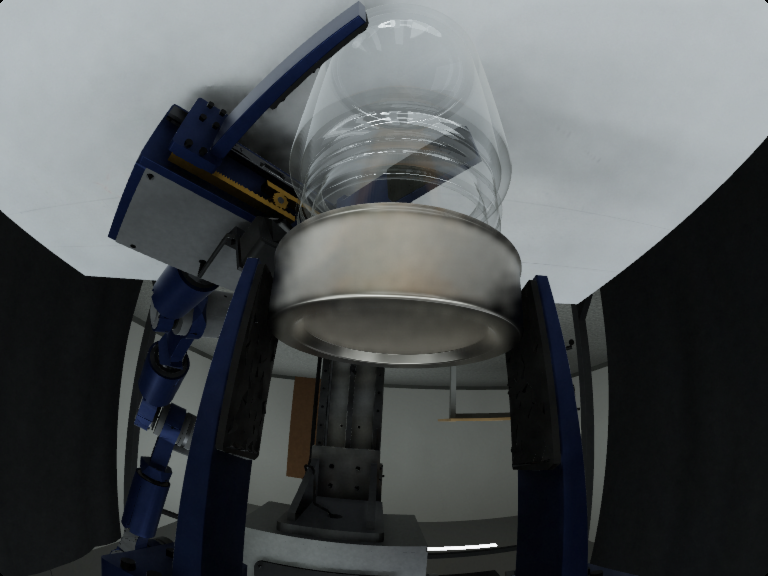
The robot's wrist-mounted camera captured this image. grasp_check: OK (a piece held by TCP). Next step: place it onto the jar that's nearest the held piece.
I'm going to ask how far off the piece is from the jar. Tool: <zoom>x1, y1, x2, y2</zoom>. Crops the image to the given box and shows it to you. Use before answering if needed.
<zoom>200, 80, 560, 440</zoom>
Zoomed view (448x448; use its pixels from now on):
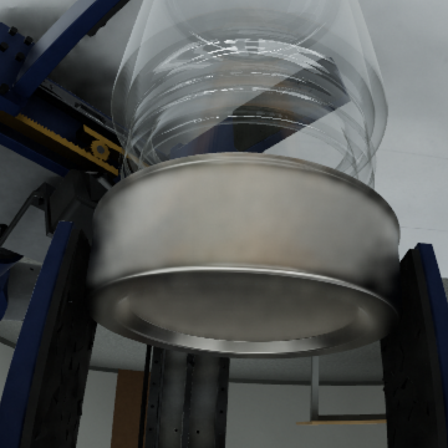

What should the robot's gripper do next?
Move the piece 6.1 mm nearer to the camera. Then push it straight on.

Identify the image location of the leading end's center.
[245, 247]

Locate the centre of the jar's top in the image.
[246, 202]

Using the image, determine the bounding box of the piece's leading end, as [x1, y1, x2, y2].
[93, 149, 399, 297]

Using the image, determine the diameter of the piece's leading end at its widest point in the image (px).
306

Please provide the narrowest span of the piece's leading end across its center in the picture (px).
147

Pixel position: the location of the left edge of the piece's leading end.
[100, 241]

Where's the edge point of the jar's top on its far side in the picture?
[244, 254]

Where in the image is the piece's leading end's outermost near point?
[249, 149]

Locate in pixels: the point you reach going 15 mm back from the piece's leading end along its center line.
[242, 306]

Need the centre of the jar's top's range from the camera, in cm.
9.8 cm

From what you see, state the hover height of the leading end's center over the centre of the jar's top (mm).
9.1

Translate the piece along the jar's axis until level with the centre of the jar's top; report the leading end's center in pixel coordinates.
[246, 214]

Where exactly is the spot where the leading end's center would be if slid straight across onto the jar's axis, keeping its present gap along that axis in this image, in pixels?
[244, 236]
